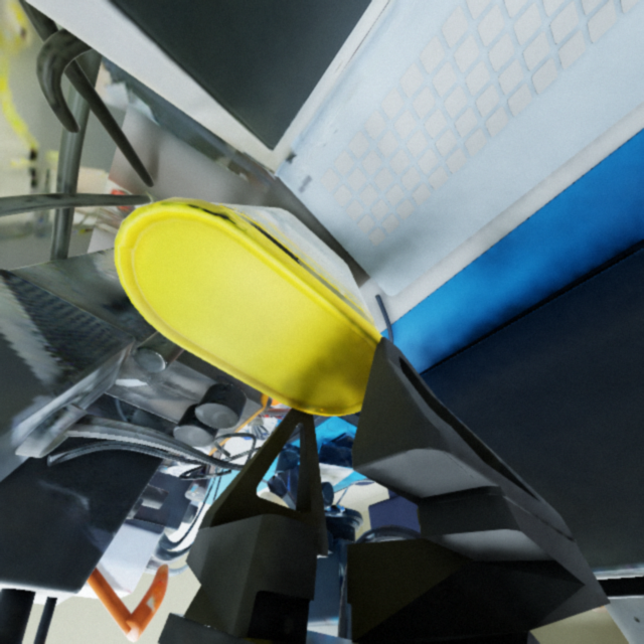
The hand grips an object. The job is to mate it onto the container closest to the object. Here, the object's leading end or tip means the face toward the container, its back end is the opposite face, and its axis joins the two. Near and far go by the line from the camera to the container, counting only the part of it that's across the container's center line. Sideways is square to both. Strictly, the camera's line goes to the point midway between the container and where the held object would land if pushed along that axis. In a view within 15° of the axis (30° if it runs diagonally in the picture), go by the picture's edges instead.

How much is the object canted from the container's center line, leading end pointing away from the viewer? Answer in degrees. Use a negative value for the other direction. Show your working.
Leading end at [273, 331]
10 mm back along its center line: [267, 341]
If it were straight, that would be at [269, 340]
The difference has a component of 1.2 px away from the viewer
At about 1.39 px/mm, that's 1.2 / 1.39 = 0.9 mm
Its back end leans asin(0.9 / 10) = 5° that way, so its leading end points toward the viewer
Final answer: -5

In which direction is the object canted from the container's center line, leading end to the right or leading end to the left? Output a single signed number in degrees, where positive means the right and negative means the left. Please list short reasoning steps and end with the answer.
Leading end at [273, 331]
10 mm back along its center line: [267, 341]
If it were straight, that would be at [269, 340]
The difference has a component of 0.7 px to the left
At about 1.81 px/mm, that's 0.7 / 1.81 = 0.4 mm
Its back end leans asin(0.4 / 10) = 2° that way, so its leading end points to the right
Final answer: 2
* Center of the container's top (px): [278, 316]
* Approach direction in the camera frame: [0.03, -0.51, 0.86]
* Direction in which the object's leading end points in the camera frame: [0.10, -0.56, 0.82]
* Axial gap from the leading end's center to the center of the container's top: 15.2 mm
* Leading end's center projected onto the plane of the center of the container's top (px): [278, 318]
